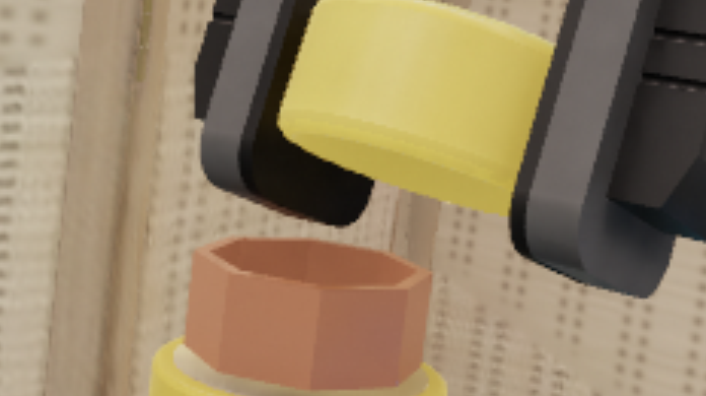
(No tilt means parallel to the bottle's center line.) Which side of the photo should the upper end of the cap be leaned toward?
The left.
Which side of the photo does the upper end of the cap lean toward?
The right.
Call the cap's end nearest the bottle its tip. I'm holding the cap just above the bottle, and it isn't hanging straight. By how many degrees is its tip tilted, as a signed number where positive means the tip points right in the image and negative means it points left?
-11°
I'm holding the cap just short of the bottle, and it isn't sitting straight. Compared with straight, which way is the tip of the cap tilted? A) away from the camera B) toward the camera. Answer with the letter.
B
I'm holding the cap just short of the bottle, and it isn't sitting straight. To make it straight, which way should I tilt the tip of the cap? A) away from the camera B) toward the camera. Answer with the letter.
A
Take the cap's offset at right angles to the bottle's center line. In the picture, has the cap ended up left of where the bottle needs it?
No
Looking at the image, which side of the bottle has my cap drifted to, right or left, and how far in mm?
Right, 9 mm
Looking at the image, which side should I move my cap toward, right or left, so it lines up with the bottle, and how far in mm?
Left, 9 mm
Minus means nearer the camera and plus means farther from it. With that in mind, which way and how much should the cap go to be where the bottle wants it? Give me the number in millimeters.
+7 mm
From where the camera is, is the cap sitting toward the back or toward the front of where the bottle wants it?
front
